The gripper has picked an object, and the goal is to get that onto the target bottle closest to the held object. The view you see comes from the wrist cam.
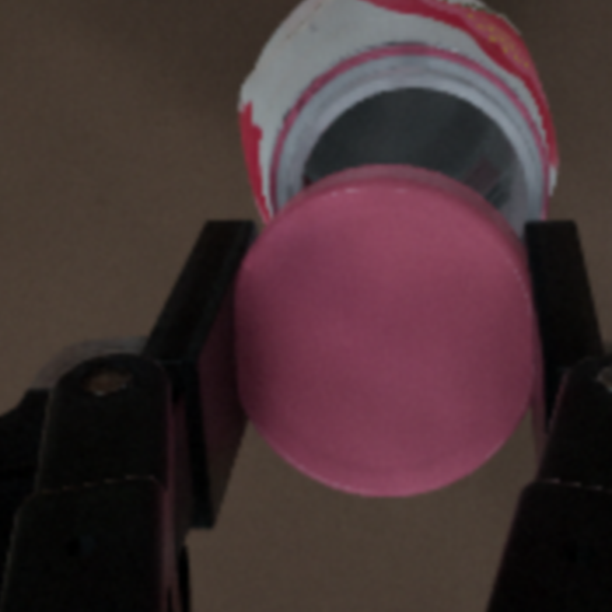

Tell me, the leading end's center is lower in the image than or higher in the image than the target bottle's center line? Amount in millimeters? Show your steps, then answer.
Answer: Leading end at (388, 315), target bottle at (413, 201)
Gap along the axis ≈ 2.4 mm
Pushed straight on, it lands at (388, 310)
Its miss has a component of 108.9 px down in the image
Scale that way ≈ 7.4 px/mm
Offset = 108.9 / 7.4 = 14.7 mm
Answer: lower, 14.7 mm

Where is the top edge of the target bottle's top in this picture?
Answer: (413, 71)

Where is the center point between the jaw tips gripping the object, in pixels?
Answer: (391, 284)

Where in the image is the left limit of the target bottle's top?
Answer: (283, 202)

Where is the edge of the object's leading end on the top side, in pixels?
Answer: (388, 163)

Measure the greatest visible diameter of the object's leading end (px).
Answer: 306 px

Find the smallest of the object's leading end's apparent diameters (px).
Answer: 299 px

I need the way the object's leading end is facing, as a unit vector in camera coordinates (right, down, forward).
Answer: [0.06, -0.01, 1.00]

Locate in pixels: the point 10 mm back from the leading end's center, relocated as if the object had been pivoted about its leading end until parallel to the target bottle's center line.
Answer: (390, 338)

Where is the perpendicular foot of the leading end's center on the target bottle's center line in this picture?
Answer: (414, 204)

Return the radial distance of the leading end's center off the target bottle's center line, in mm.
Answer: 15.1 mm
